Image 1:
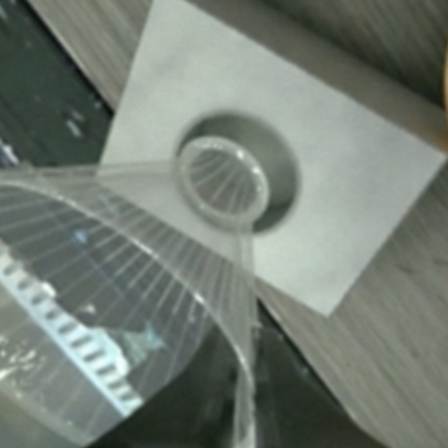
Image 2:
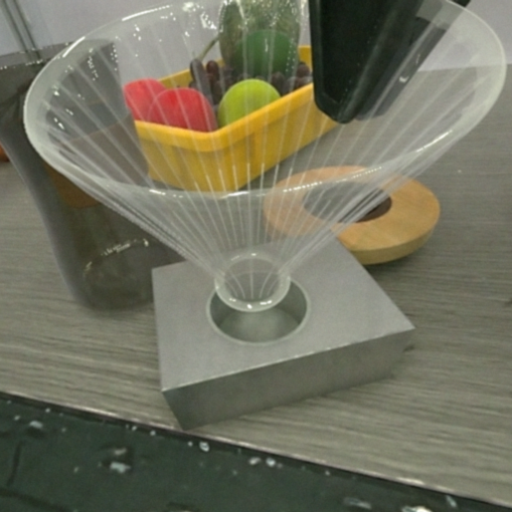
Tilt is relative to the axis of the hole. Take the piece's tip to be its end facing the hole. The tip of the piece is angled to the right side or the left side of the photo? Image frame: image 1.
It is angled to the right side.
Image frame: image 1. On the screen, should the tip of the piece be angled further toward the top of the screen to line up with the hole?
No
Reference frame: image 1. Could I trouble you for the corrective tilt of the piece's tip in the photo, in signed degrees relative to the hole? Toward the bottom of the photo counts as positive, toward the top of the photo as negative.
+9°
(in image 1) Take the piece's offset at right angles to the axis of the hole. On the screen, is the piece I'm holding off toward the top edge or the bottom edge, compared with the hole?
top
